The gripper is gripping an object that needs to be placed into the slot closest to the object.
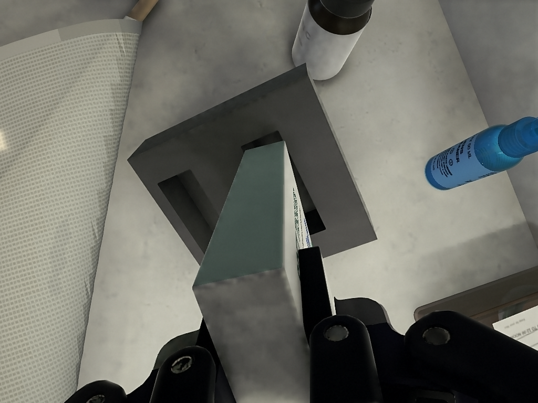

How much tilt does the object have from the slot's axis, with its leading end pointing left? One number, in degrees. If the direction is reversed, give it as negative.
0
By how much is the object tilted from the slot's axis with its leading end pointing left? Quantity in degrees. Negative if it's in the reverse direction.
0
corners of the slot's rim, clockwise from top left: (240, 146), (277, 129), (326, 229), (292, 242)
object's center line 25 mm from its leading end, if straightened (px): (280, 232)
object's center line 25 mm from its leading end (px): (281, 226)
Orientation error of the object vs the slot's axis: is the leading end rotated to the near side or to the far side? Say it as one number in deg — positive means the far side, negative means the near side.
8
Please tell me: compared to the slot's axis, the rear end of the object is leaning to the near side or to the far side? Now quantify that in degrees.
8° to the near side
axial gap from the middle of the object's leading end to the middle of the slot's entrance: 2.17 cm
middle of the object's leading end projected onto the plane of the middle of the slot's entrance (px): (282, 186)
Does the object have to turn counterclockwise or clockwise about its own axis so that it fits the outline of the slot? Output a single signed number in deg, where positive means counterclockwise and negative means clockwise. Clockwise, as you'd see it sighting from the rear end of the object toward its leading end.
10
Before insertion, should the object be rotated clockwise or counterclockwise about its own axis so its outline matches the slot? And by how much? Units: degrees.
10° counterclockwise
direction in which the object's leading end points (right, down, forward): [0.04, -0.36, 0.93]
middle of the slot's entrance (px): (285, 190)
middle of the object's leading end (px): (281, 205)
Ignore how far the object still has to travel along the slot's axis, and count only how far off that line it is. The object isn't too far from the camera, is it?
No, it isn't.
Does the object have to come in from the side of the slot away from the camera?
No
